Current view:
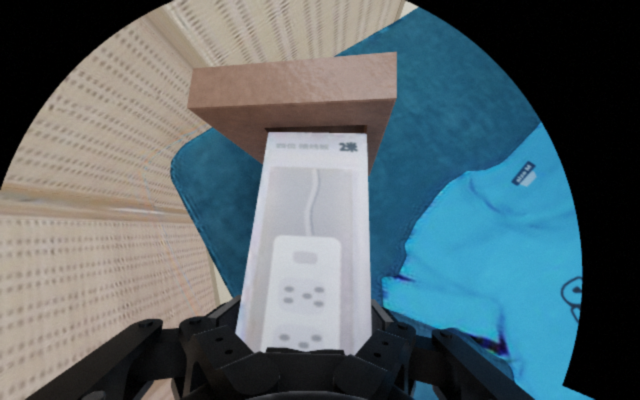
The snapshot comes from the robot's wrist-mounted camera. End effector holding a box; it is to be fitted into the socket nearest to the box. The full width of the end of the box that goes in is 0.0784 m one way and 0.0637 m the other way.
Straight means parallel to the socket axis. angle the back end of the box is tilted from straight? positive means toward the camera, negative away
+11°

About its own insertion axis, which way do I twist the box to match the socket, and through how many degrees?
Counterclockwise, through 5 degrees.

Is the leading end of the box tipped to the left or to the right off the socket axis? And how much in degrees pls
1° right

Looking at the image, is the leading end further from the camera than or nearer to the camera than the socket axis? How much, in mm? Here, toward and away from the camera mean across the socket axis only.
Can't tell exactly from this view: somewhere between 3.0 mm nearer and 7.0 mm further. I'd look again from closer, or from another side.
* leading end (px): (318, 153)
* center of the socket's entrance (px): (320, 144)
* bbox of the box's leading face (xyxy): [268, 130, 367, 170]
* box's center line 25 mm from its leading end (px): (317, 177)
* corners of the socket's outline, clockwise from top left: (263, 127), (367, 124), (362, 157), (288, 157)
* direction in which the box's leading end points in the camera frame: [0.06, -0.95, 0.32]
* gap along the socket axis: 9.5 mm
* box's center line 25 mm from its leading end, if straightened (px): (317, 179)
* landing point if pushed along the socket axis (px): (319, 144)
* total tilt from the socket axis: 11°
